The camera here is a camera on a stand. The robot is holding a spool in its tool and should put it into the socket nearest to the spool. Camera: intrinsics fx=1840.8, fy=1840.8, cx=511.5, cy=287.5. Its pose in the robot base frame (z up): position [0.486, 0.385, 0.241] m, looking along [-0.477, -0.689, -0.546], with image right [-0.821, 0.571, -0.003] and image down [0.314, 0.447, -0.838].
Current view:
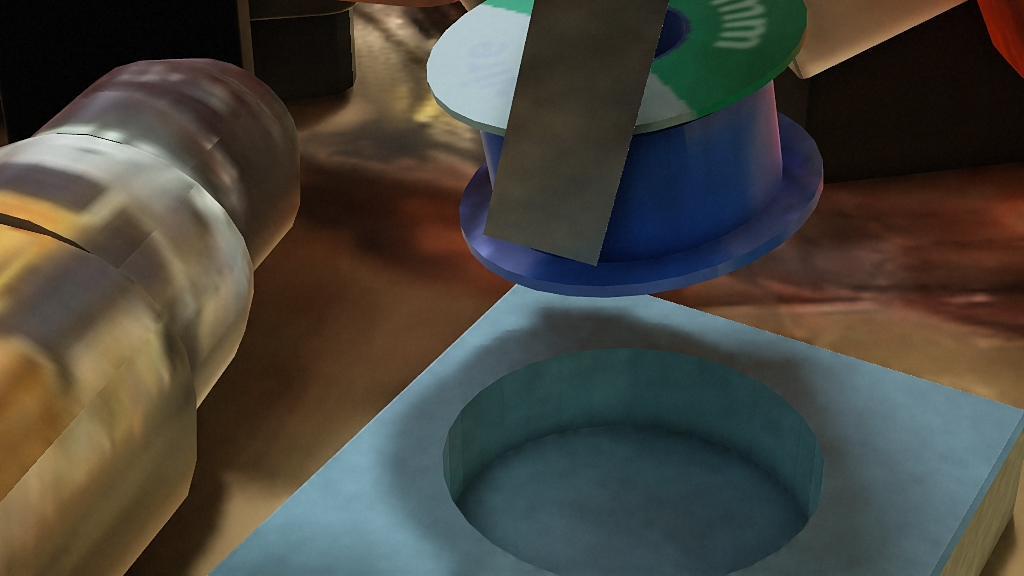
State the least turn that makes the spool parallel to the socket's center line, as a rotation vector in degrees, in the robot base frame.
[-6, -8, 0]

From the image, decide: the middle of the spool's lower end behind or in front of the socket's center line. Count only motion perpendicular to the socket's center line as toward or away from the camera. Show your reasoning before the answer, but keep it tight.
Leading end at [640, 193], socket at [632, 457]
Gap along the axis ≈ 33.1 mm
Pushed straight in, it lands at [633, 367]
Its miss has a component of 89.3 px away from the viewer
Scale that way ≈ 3.77 px/mm
Offset = 89.3 / 3.77 = 23.7 mm
Final answer: Behind

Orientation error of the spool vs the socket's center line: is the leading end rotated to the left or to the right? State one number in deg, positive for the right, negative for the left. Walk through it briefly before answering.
Leading end at [640, 193]
10 mm back along its center line: [630, 137]
If it were straight, that would be at [642, 136]
The difference has a component of 11.5 px to the left
At about 6.59 px/mm, that's 11.5 / 6.59 = 1.7 mm
Its back end leans asin(1.7 / 10) = 10° that way, so its leading end points to the right
Final answer: 10

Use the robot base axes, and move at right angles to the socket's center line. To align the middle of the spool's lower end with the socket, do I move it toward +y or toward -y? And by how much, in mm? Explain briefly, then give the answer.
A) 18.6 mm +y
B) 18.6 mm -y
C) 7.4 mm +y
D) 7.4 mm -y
Move to the right ≈ 0.5 mm, along [-0.77, 0.63, 0.00]
Move away from the viewer ≈ -23.7 mm, along [-0.63, -0.77, 0.00]
y: 0.5 × 0.63 + -23.7 × -0.77 = 18.6 mm
Final answer: A

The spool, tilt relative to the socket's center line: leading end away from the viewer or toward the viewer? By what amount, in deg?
Away, 1°

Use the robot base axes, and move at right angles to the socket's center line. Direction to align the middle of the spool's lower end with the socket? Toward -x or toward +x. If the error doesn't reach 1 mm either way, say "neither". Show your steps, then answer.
Move to the right ≈ 0.5 mm, along [-0.77, 0.63, 0.00]
Move away from the viewer ≈ -23.7 mm, along [-0.63, -0.77, 0.00]
x: 0.5 × -0.77 + -23.7 × -0.63 = 14.5 mm
Final answer: +x

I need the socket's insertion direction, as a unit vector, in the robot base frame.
[0.00, 0.00, -1.00]
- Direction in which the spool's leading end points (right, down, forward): [0.18, 0.82, 0.54]
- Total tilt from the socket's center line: 10°
